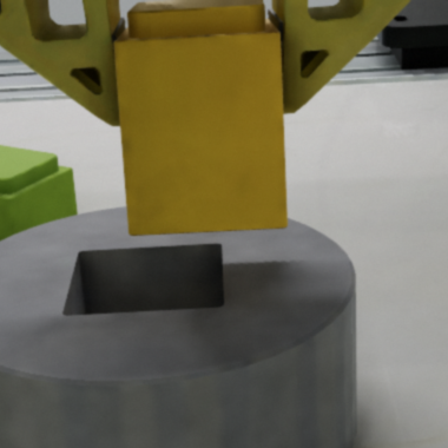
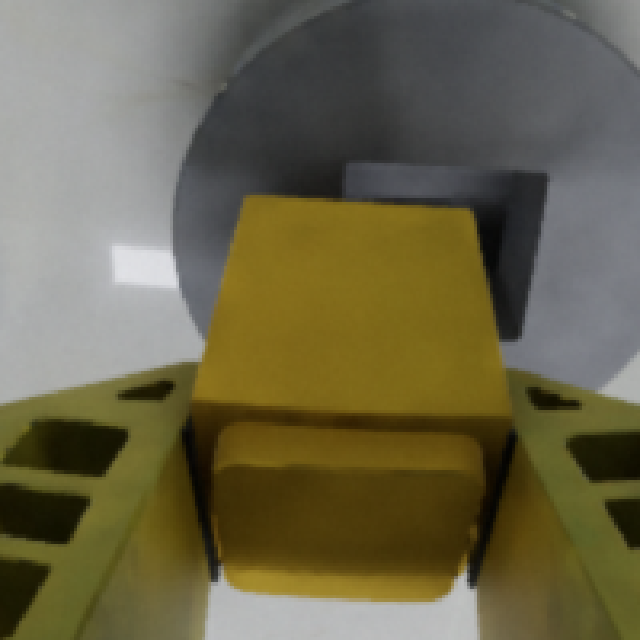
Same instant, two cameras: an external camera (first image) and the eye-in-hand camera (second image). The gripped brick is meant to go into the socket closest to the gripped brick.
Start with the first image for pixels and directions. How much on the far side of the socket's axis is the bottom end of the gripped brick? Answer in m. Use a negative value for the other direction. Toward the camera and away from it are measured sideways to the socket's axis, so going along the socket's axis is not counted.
-0.0029
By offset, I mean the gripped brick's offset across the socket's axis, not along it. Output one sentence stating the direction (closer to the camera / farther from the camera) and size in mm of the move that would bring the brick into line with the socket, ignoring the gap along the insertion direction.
Move it 2.9 mm farther from the camera.
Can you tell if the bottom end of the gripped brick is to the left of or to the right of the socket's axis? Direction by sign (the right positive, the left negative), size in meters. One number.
+0.0145
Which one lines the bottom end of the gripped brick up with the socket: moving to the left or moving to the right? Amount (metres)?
0.0145 m left
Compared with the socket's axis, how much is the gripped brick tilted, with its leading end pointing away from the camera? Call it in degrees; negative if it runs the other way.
-7
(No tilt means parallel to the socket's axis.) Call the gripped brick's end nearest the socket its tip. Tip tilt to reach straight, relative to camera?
7° away from the camera.
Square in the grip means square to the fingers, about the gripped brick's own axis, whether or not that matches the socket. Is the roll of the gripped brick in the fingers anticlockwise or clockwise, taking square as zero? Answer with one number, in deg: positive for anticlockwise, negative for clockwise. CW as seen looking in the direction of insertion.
-1
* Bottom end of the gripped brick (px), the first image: [209, 212]
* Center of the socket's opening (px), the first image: [146, 277]
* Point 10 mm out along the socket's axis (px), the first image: [143, 235]
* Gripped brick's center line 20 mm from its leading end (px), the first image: [203, 118]
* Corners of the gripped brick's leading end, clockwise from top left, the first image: [140, 197], [280, 190], [288, 228], [128, 236]
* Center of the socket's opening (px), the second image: [439, 258]
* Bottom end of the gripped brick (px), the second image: [352, 292]
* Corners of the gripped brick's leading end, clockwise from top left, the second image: [243, 193], [474, 208], [443, 373], [247, 361]
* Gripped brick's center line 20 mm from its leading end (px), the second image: [348, 389]
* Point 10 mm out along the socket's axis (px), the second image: [444, 289]
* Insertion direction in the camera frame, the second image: [0.01, -0.37, 0.93]
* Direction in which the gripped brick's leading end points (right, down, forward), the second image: [0.02, -0.48, 0.88]
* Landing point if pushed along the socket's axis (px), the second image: [353, 243]
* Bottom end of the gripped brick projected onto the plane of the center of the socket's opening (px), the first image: [213, 277]
